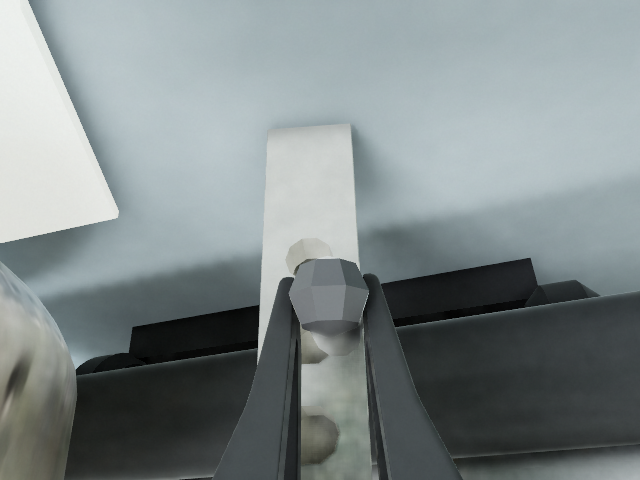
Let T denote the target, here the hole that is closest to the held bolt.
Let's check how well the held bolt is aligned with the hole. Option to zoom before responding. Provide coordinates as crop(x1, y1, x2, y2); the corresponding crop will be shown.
crop(220, 210, 420, 410)
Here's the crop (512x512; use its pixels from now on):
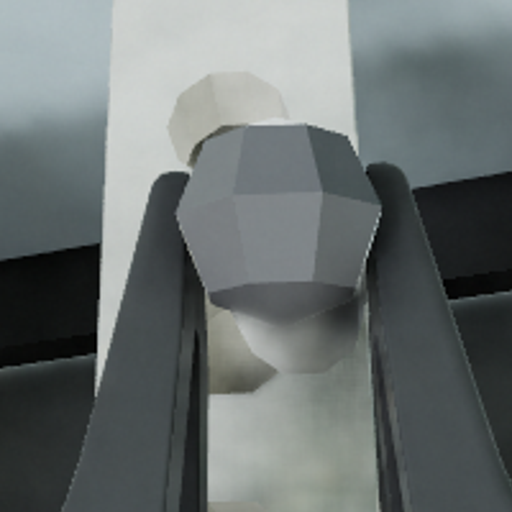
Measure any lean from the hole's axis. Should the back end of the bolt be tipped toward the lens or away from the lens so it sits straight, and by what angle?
Away from the lens, 9°
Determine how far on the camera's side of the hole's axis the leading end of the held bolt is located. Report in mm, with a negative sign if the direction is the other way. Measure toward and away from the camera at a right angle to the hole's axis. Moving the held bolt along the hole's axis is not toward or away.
2
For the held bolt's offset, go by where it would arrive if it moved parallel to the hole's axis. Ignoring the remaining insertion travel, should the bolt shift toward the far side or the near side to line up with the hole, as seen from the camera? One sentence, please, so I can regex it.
It should shift toward the far side.
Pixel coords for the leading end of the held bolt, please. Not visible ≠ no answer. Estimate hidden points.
(301, 313)
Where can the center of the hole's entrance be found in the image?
(230, 329)
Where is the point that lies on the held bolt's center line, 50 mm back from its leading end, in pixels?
(281, 216)
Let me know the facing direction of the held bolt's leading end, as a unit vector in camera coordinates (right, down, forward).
[0.07, 0.35, 0.94]
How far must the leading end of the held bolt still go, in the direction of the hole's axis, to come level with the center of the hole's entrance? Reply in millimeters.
6 mm
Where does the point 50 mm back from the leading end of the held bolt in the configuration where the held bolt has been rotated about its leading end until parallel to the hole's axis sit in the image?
(271, 140)
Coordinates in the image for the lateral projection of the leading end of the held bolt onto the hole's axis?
(225, 315)
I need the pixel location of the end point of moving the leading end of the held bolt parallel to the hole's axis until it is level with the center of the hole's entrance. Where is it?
(304, 327)
